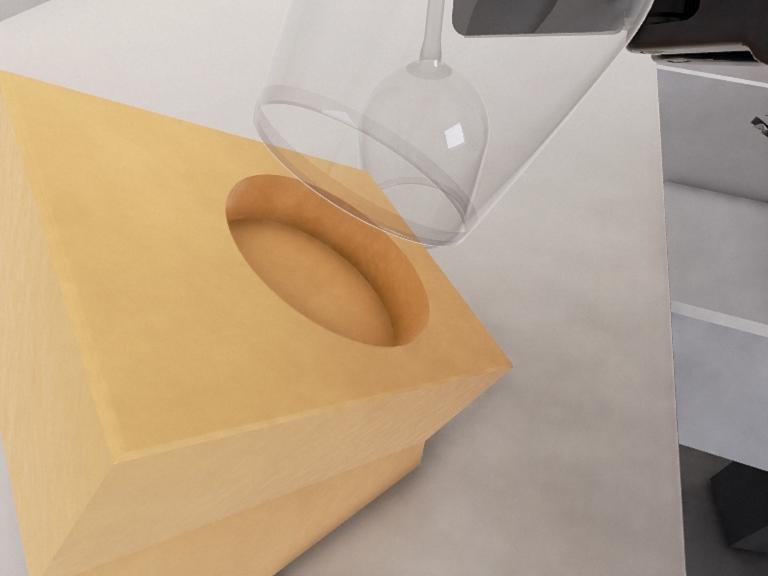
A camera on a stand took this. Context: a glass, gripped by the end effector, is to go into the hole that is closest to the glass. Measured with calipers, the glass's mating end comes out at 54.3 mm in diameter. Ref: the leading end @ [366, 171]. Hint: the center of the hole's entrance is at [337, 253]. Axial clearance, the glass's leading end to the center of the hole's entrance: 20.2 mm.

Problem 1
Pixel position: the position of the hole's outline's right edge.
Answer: [428, 320]

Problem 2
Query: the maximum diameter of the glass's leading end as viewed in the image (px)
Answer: 246

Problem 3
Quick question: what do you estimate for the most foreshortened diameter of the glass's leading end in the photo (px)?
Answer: 77

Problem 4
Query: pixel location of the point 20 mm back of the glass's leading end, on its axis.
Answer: [414, 87]

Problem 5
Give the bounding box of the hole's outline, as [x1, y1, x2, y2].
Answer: [225, 174, 429, 346]

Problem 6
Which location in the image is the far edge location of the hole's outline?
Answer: [363, 214]

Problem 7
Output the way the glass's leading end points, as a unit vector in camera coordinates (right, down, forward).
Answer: [-0.50, 0.73, 0.47]

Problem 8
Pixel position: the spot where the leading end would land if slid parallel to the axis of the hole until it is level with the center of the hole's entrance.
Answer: [318, 236]

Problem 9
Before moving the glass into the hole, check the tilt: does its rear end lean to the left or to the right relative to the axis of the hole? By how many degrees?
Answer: 5.4 degrees left

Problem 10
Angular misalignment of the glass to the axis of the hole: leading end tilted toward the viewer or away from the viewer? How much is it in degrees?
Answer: 1.5 degrees toward

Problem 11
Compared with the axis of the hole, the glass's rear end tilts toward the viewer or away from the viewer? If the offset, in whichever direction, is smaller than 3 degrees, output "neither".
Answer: neither

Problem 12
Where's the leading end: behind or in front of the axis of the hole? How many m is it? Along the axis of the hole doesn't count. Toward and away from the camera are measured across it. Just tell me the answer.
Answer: 0.0010 m behind

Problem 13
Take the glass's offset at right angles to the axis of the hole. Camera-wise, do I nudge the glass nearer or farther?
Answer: nearer
